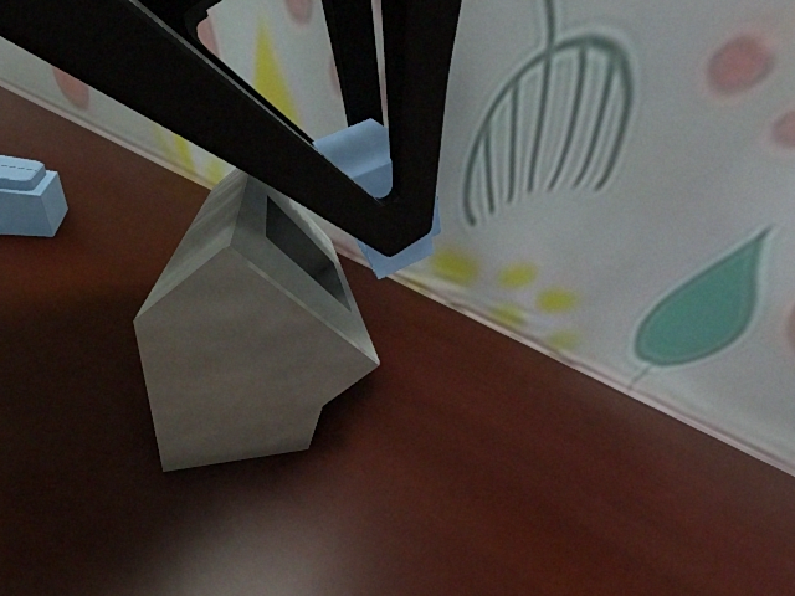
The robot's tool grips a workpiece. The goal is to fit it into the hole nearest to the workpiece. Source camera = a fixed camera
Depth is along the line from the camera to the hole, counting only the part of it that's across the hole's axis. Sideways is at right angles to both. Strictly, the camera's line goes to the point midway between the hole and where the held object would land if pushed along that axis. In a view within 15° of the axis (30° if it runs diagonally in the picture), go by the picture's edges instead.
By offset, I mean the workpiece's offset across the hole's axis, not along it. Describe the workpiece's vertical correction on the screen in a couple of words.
Move it down
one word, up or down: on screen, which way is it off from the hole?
up
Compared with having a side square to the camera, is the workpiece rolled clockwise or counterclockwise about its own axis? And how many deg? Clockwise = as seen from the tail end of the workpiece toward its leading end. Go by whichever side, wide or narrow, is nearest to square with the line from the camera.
Counterclockwise, 29.0 deg
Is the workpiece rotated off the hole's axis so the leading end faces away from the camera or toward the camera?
Toward
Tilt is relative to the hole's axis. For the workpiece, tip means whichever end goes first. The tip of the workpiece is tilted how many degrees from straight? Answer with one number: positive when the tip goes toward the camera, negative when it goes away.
+6.7°
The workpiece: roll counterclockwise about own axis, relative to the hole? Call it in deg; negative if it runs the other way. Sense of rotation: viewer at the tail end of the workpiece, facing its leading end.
7.6
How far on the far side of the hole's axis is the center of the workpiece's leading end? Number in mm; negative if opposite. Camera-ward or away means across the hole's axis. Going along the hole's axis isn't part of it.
-1.1
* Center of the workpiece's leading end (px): [345, 212]
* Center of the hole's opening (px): [309, 253]
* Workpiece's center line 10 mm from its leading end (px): [376, 199]
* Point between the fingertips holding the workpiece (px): [388, 220]
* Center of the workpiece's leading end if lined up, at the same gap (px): [351, 220]
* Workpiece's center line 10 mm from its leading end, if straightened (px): [372, 191]
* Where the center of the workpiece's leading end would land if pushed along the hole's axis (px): [302, 246]
